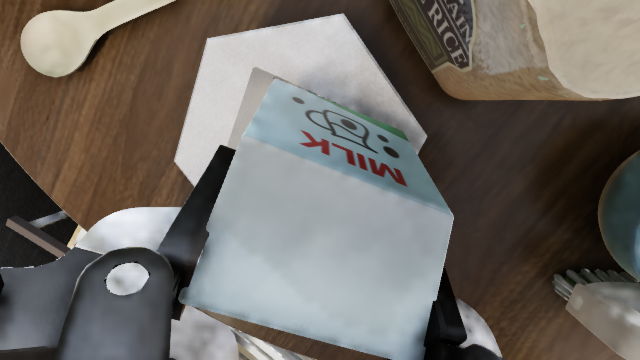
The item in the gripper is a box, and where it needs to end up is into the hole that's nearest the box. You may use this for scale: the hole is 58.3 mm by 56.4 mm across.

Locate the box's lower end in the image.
(315, 160)
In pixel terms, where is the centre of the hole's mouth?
(289, 149)
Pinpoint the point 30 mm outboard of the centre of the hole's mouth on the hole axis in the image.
(267, 161)
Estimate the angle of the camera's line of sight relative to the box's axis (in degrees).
27.2 deg
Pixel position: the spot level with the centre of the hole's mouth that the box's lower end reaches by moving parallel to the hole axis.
(323, 154)
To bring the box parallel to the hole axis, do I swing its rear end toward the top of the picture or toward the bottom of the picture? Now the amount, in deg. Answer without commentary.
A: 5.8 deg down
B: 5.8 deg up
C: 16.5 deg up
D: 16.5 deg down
C
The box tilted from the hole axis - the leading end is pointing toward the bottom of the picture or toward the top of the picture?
up
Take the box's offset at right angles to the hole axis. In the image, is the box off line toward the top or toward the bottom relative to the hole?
Toward the bottom
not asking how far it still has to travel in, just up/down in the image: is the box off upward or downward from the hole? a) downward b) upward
a
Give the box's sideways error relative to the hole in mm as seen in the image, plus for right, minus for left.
+16.0 mm
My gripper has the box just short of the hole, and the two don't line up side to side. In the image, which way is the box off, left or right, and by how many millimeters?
Right, 16.0 mm
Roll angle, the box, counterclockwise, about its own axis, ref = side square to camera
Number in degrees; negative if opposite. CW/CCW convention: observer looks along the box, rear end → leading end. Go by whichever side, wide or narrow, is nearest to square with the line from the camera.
-20.0
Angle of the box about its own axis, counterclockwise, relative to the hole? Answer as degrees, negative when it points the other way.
-0.9
